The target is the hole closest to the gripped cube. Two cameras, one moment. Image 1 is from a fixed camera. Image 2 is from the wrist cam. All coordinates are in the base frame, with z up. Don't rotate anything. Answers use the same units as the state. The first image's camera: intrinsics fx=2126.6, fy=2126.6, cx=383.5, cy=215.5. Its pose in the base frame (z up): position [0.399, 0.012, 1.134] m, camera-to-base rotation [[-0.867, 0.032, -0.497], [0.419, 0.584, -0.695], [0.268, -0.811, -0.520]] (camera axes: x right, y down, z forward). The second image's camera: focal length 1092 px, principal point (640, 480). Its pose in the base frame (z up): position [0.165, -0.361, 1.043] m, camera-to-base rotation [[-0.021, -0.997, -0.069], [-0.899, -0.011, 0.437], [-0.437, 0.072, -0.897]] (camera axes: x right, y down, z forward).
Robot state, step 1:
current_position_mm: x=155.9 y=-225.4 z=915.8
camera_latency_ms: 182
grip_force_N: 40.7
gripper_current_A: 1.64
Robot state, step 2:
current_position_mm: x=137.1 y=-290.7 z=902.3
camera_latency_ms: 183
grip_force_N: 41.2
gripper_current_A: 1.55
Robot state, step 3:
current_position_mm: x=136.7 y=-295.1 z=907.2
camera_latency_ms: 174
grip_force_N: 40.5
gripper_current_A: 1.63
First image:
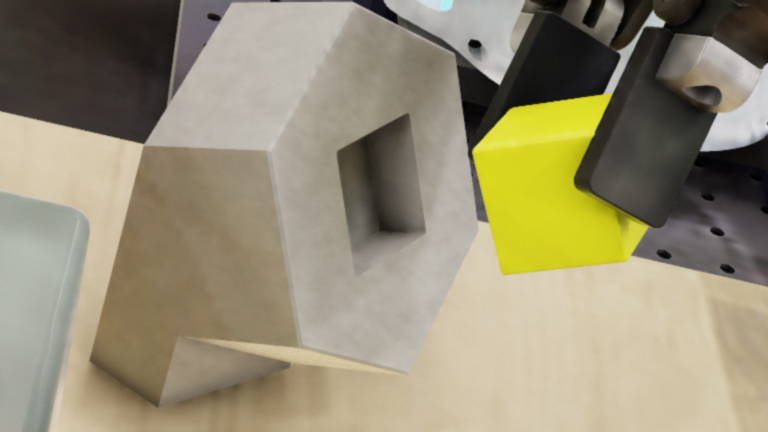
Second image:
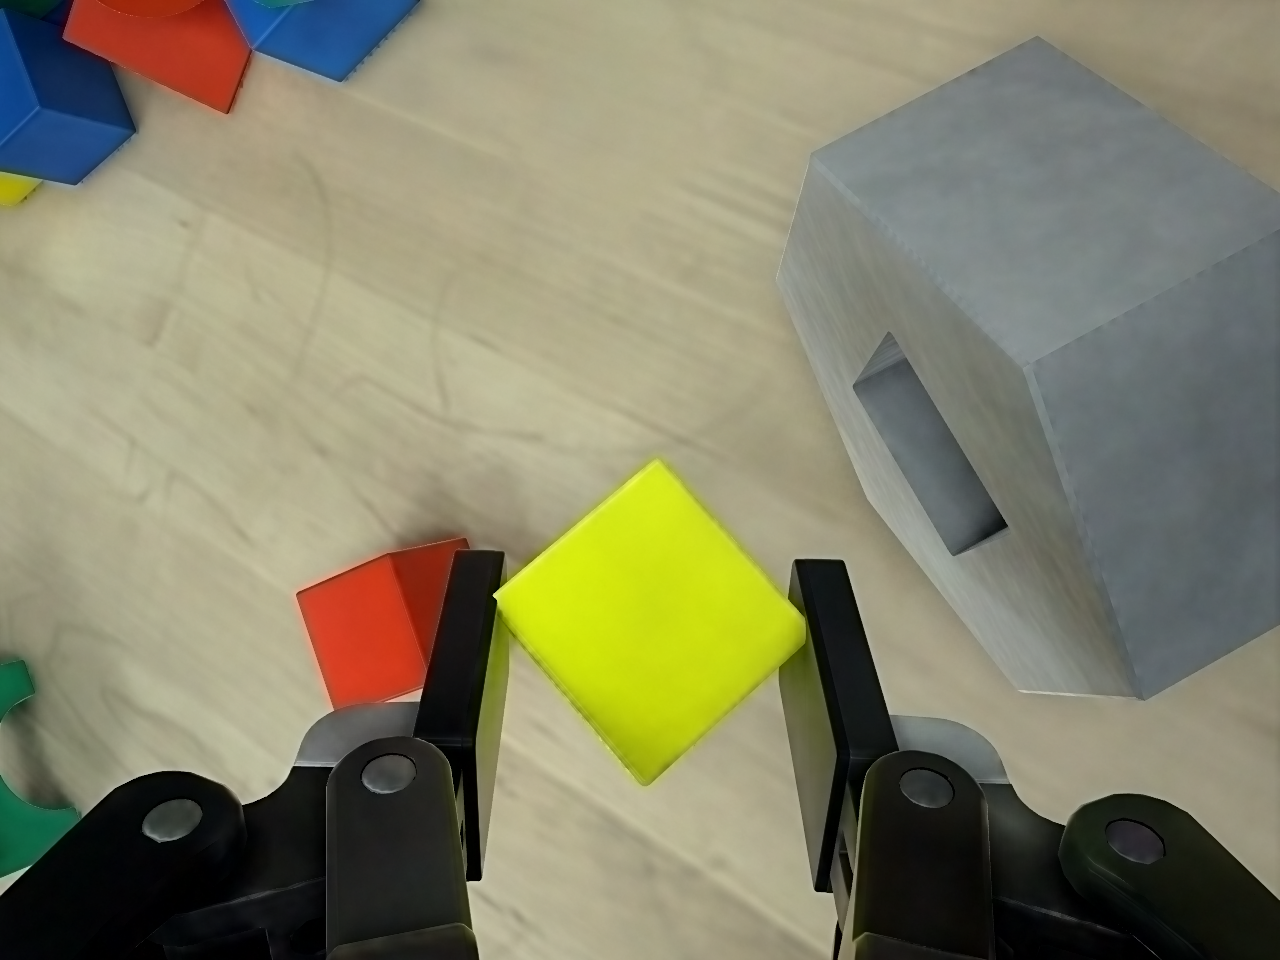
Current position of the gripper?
x=136.7 y=-295.1 z=907.2
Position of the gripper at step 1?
x=155.9 y=-225.4 z=915.8
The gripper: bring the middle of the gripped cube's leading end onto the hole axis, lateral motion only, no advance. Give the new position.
x=136.5 y=-294.1 z=905.3
